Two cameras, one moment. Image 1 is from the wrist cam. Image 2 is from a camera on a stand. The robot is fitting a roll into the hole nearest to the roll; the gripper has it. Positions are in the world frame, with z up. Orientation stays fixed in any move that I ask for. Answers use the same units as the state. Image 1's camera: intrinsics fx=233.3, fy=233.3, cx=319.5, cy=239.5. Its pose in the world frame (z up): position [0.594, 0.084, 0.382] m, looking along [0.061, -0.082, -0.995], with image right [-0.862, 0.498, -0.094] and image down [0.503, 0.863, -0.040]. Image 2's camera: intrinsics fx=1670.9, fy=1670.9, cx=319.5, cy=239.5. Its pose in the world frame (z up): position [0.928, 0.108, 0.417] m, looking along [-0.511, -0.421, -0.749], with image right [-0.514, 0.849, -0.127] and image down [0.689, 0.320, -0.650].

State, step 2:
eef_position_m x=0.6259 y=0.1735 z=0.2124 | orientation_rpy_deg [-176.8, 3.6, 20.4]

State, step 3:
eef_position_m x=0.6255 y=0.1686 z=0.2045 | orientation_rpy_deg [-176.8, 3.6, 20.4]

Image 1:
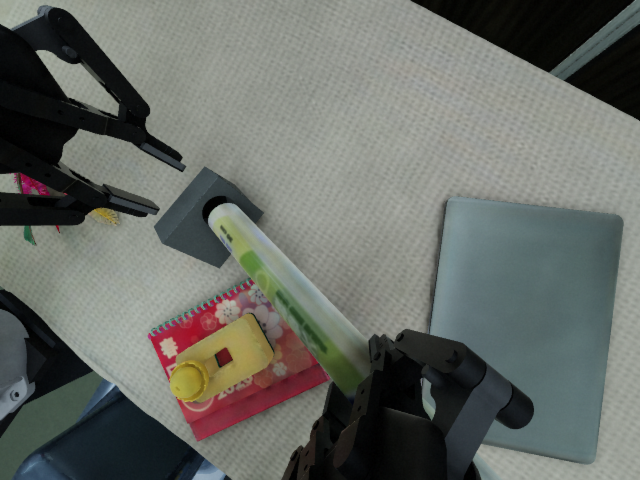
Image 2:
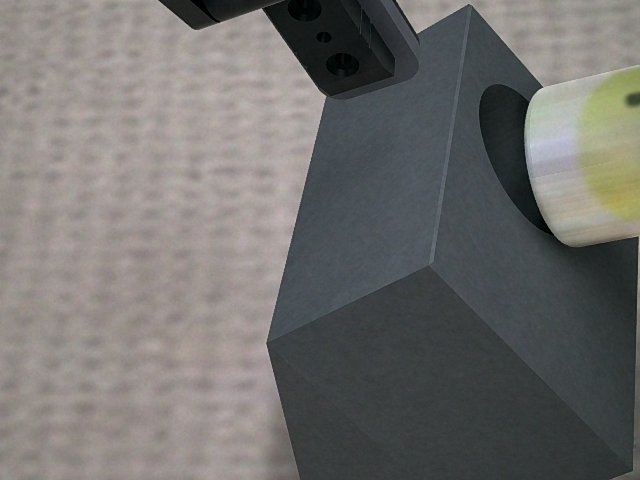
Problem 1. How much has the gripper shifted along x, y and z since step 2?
x=-0.0004 y=-0.0049 z=-0.0079
